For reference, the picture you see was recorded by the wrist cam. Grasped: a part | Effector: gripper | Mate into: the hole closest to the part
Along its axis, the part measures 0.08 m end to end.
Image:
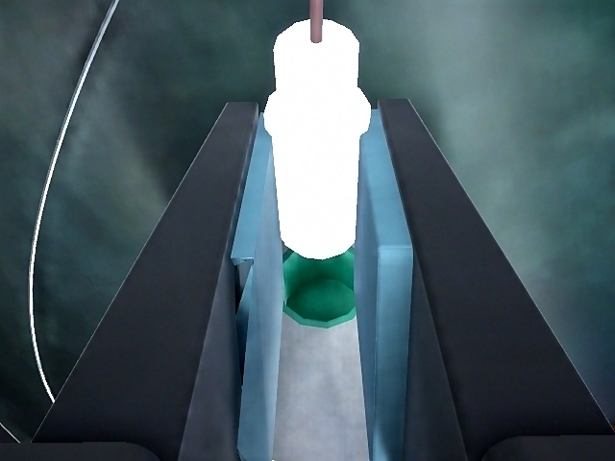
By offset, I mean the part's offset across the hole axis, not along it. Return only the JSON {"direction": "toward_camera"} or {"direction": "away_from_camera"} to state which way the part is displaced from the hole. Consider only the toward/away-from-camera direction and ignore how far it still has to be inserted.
{"direction": "away_from_camera"}
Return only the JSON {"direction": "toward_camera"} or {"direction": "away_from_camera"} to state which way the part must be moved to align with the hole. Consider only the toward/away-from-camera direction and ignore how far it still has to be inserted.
{"direction": "toward_camera"}
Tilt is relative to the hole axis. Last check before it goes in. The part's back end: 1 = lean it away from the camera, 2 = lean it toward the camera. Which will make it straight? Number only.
2
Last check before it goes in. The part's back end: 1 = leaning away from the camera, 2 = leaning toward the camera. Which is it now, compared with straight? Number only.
1
